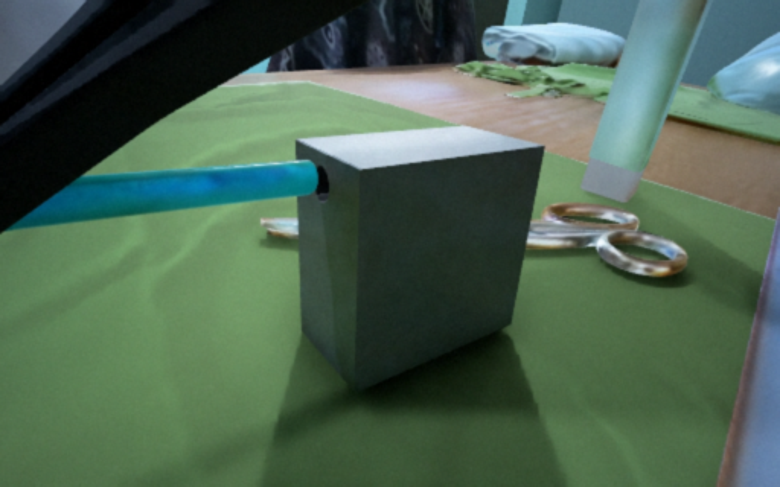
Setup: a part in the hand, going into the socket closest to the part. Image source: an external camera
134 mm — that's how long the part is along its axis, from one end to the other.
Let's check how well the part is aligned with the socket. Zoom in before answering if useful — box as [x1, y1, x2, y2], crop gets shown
[170, 130, 350, 310]
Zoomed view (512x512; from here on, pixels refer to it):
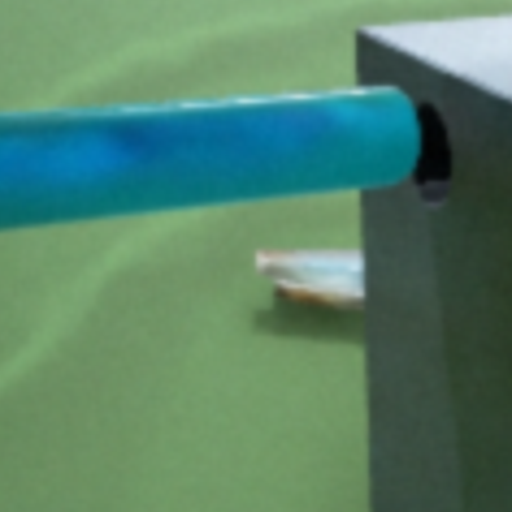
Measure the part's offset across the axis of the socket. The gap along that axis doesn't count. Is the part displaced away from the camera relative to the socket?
No
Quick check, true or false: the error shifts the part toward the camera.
True
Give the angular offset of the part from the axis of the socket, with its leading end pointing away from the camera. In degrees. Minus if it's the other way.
1
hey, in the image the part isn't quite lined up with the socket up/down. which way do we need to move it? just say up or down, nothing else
down
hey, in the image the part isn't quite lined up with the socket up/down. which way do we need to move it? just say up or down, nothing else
down
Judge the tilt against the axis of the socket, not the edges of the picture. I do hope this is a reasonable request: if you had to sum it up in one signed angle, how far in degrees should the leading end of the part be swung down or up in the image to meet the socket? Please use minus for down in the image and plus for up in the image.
+2°
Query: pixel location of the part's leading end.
[404, 134]
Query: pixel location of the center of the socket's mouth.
[429, 155]
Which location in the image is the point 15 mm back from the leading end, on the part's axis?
[216, 152]
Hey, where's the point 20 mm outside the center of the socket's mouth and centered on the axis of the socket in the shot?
[183, 190]
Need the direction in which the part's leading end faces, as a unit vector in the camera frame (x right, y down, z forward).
[0.81, -0.17, 0.56]
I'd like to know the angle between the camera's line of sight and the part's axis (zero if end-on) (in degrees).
64
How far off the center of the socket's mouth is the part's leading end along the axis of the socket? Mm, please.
3 mm
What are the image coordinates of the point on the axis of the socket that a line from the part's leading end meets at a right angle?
[399, 160]
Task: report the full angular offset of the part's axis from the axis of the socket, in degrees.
2
